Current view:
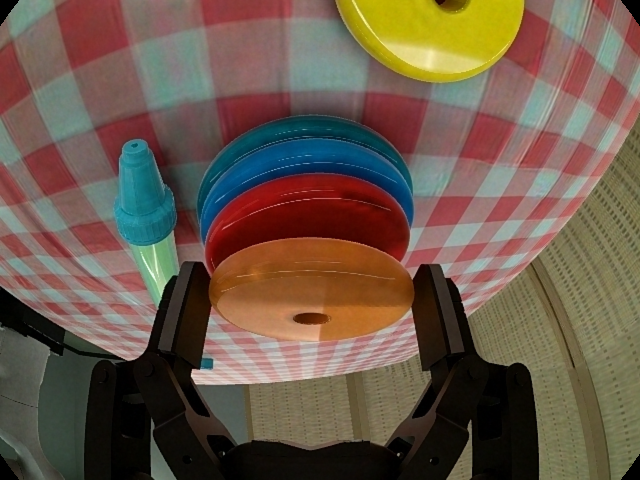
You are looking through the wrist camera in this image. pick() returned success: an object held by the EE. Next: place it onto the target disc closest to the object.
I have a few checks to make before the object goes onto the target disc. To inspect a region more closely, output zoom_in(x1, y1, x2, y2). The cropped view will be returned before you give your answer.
zoom_in(160, 100, 510, 450)
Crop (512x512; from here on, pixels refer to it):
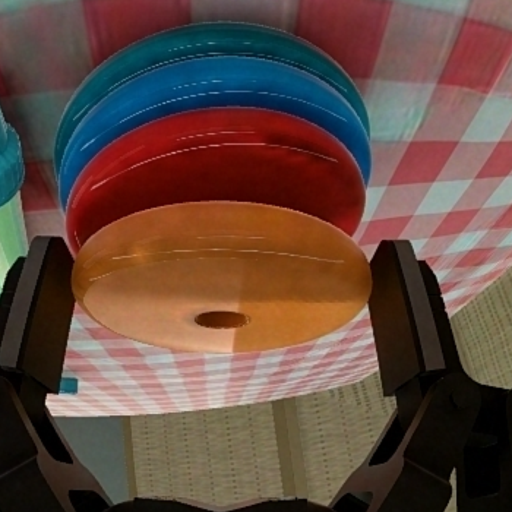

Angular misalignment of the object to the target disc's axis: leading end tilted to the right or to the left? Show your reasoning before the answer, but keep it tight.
Leading end at (221, 280)
10 mm back along its center line: (221, 311)
If it were straight, that would be at (225, 310)
The difference has a component of 4.5 px to the left
At about 3.41 px/mm, that's 4.5 / 3.41 = 1.3 mm
Its back end leans asin(1.3 / 10) = 7° that way, so its leading end points to the right
Answer: right

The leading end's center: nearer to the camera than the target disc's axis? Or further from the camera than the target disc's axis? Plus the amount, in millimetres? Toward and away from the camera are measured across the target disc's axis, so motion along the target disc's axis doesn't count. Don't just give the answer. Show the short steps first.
Leading end at (221, 280), target disc at (221, 247)
Gap along the axis ≈ 10.9 mm
Pushed straight on, it lands at (217, 250)
Its miss has a component of 1.7 px further from the camera
Scale that way ≈ 1.57 px/mm
Offset = 1.7 / 1.57 = 1.1 mm
Answer: 1.1 mm further

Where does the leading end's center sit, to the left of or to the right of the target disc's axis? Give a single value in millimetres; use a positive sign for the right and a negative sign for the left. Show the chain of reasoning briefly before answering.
Leading end at (221, 280), target disc at (221, 247)
Gap along the axis ≈ 10.9 mm
Pushed straight on, it lands at (217, 250)
Its miss has a component of 3.9 px to the left
Scale that way ≈ 3.15 px/mm
Offset = 3.9 / 3.15 = 1.2 mm
Answer: -1.2

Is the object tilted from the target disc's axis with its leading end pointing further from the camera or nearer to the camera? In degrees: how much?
0°

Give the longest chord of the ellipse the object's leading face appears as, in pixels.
279

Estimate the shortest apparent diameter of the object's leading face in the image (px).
128

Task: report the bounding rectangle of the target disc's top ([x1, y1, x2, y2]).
[70, 139, 363, 305]

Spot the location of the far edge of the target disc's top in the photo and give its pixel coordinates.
(228, 302)

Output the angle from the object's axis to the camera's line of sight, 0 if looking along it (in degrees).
65

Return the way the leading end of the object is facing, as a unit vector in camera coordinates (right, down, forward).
[-0.01, -0.81, 0.59]

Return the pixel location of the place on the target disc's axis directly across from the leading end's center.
(225, 278)
